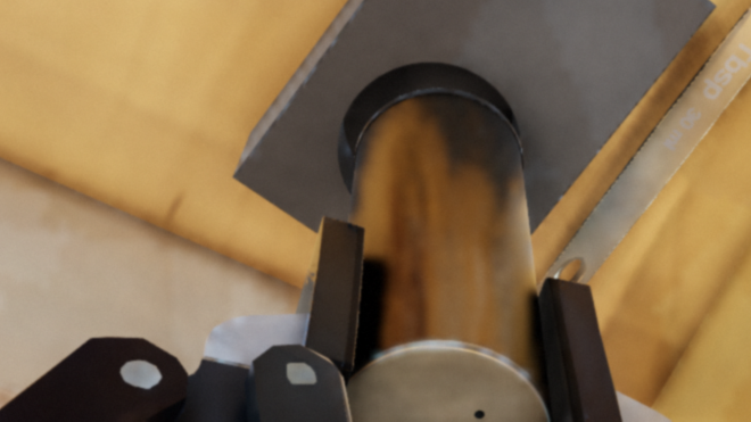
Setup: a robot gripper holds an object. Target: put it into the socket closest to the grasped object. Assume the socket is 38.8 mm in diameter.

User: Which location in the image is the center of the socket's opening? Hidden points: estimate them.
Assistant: [429, 151]
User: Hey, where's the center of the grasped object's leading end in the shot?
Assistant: [438, 163]
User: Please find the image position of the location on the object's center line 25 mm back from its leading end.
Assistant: [439, 230]
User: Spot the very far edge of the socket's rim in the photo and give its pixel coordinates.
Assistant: [435, 236]
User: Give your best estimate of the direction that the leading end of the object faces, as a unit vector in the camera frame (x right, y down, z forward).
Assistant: [-0.02, -0.43, 0.90]
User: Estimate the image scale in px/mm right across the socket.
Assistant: 4.7
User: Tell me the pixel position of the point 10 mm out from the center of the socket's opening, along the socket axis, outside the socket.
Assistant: [430, 166]
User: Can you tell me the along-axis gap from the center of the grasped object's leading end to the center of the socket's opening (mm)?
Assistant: 17.1
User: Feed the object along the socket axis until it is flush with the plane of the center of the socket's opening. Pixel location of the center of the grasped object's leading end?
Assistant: [436, 137]
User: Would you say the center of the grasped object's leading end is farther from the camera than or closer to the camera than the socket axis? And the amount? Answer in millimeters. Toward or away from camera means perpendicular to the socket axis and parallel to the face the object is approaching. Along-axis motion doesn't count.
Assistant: 3.0 mm closer
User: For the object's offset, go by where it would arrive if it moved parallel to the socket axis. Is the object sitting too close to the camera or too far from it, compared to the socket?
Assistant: Too close
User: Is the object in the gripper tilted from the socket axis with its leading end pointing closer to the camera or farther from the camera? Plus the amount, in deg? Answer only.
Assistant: 10° closer
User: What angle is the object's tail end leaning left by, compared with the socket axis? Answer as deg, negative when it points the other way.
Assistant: 1
